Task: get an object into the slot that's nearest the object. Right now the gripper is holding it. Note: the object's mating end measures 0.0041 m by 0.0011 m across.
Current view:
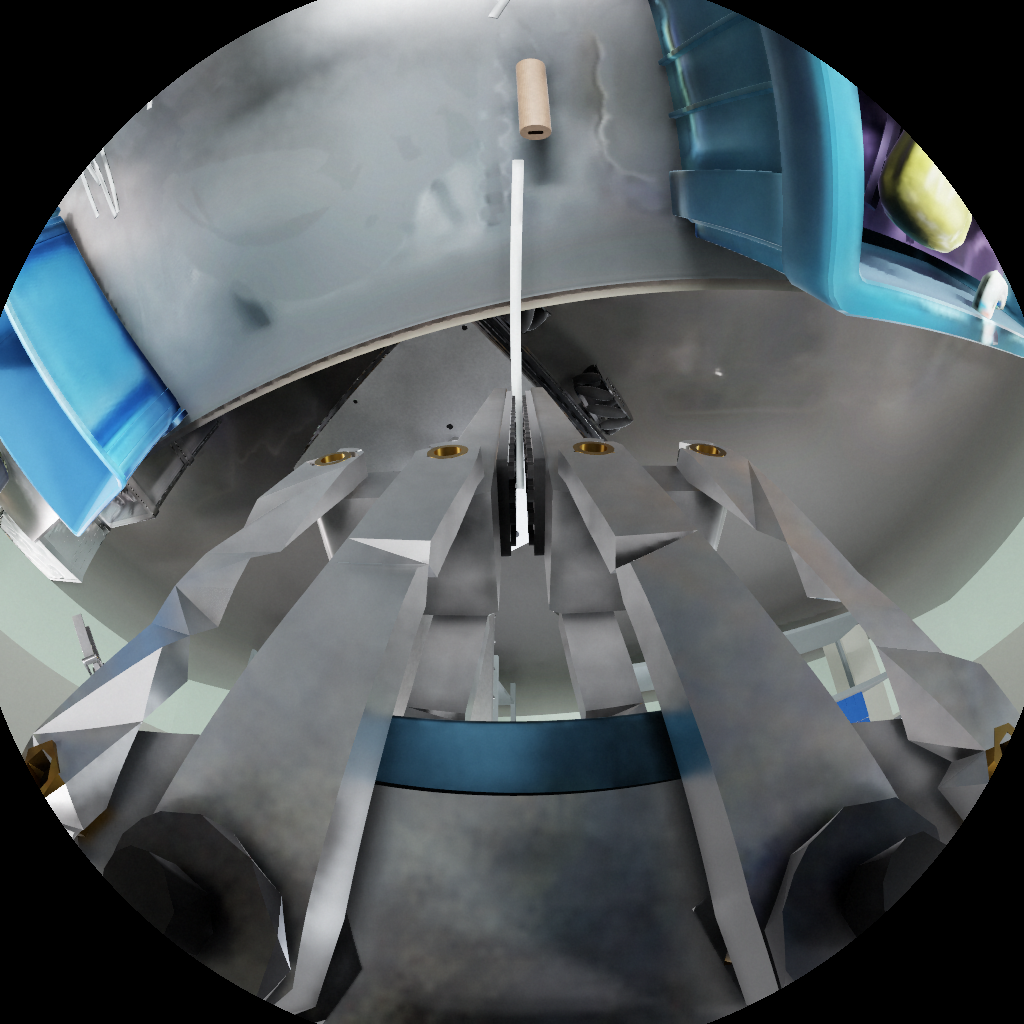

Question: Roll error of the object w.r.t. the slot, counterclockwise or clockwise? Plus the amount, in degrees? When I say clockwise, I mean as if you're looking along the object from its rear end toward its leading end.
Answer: Unclear from this view: somewhere between 27 degrees clockwise and 8 degrees counterclockwise. I'd look again from closer, or from another side.
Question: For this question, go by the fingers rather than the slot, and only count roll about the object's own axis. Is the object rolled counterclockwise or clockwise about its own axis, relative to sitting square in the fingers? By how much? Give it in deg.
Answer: Can't tell exactly from this view: probably between 9 degrees clockwise and 26 degrees counterclockwise. A closer look or another angle would help.
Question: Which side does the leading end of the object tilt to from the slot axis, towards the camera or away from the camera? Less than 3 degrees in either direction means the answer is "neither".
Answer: towards
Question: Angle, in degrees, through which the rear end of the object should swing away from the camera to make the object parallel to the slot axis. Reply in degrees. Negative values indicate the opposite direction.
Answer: -16
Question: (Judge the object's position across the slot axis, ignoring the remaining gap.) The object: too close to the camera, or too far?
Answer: Too close
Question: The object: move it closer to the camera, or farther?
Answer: Farther
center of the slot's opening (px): (535, 132)
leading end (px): (518, 160)
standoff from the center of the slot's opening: 15.0 mm
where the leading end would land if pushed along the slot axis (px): (516, 125)
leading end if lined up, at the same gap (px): (537, 166)
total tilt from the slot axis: 16 degrees
